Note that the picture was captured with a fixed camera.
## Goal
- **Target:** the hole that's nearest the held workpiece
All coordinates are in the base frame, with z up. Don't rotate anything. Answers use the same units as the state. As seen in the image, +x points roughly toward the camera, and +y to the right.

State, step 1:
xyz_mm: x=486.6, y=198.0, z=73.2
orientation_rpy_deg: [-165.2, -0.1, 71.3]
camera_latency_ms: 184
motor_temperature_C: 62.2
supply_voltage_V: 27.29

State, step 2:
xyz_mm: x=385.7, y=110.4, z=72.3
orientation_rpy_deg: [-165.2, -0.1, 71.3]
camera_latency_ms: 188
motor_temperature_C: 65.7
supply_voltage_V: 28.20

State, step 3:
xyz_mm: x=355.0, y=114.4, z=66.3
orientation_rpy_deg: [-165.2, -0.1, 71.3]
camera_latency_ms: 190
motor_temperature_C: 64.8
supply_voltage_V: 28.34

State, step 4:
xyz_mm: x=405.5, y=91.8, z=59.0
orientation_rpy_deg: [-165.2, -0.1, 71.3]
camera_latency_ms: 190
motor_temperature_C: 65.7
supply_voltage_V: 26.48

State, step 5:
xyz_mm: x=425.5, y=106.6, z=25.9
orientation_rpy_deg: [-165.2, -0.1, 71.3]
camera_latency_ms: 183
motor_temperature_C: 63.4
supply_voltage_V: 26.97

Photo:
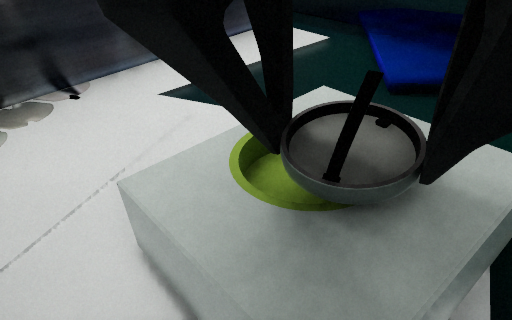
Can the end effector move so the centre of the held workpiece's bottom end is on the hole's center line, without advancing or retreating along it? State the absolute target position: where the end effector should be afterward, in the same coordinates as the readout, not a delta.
x=417.9, y=92.8, z=25.9
